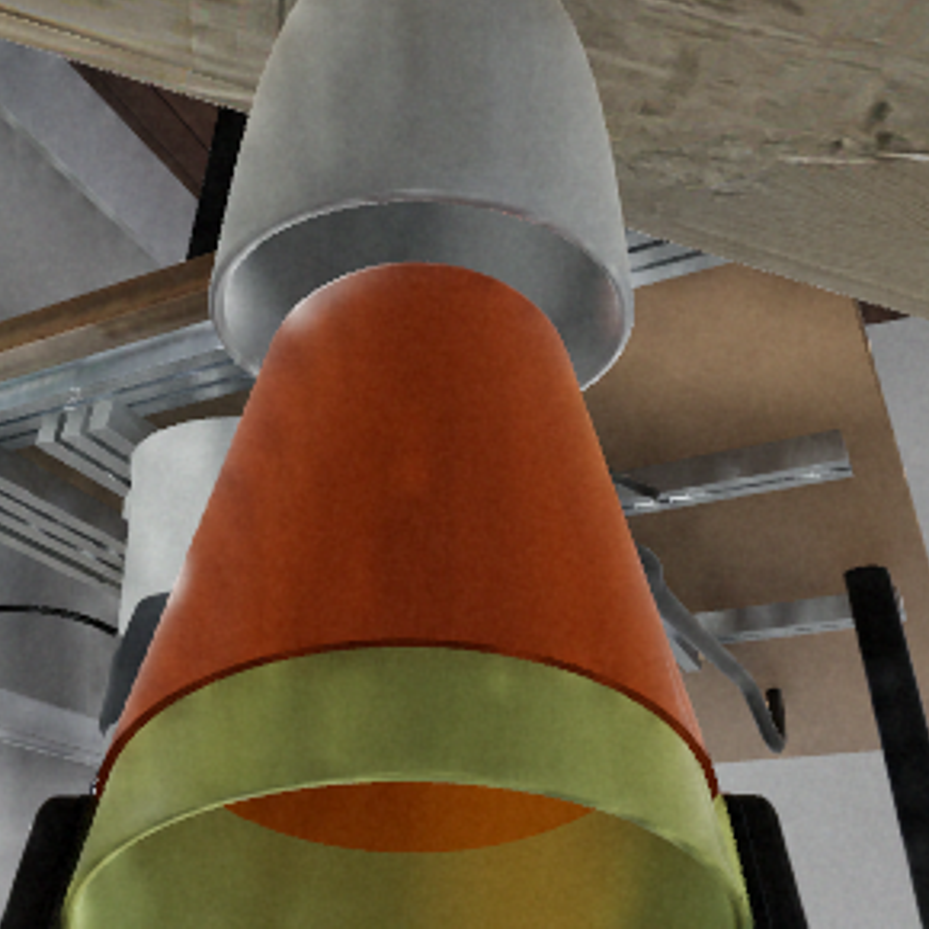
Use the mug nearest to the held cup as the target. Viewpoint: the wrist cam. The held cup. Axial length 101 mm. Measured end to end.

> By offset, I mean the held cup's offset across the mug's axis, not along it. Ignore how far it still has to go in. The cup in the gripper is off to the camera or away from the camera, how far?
To the camera, 14.9 mm.
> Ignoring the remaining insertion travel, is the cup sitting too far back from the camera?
No.
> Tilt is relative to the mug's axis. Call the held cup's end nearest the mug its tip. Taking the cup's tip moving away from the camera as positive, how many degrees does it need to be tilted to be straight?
-20°
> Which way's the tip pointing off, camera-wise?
Away from the camera.
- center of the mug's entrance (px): (421, 330)
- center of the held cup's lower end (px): (418, 382)
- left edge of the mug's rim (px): (223, 324)
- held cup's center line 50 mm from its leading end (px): (413, 590)
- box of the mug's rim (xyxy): [223, 202, 619, 423]
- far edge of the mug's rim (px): (418, 424)
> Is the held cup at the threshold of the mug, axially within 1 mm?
no
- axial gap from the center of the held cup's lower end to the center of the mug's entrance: 21.8 mm
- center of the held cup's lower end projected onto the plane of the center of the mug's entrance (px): (421, 291)
